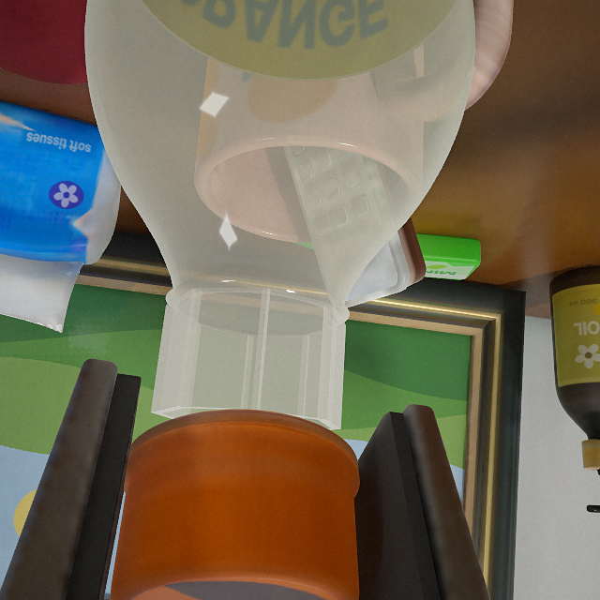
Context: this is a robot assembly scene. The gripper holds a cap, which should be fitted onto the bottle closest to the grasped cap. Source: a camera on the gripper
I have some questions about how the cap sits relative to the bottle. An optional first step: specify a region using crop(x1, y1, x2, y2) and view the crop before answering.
crop(100, 280, 420, 600)
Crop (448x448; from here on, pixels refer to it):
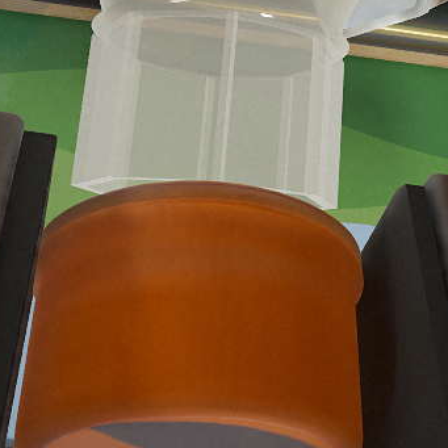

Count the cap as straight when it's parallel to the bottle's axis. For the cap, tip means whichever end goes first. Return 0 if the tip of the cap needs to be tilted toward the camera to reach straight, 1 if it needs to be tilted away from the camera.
0

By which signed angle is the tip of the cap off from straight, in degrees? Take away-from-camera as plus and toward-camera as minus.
+24°

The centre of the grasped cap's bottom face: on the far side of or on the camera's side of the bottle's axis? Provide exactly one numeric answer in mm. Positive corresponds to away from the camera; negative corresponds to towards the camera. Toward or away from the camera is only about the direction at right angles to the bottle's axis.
1

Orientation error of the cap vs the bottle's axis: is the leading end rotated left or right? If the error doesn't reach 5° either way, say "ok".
ok

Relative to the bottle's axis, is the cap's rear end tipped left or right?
right

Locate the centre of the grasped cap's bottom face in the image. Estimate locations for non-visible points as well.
(199, 263)

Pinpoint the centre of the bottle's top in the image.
(206, 198)

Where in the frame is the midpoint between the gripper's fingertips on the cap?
(205, 236)

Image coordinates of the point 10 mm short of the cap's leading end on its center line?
(195, 358)

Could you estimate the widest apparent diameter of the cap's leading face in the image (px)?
324

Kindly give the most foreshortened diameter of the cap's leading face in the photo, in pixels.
154

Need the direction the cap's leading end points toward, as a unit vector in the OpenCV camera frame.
[-0.02, -0.74, 0.67]

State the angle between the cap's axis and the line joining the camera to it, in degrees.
63

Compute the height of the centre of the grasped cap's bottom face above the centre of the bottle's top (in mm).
7

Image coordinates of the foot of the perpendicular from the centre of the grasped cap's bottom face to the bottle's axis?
(200, 262)

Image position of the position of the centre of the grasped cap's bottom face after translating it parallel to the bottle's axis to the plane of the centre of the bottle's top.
(205, 198)

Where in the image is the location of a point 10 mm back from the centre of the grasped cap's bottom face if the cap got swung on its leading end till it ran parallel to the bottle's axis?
(189, 364)

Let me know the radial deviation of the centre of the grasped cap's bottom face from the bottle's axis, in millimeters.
1
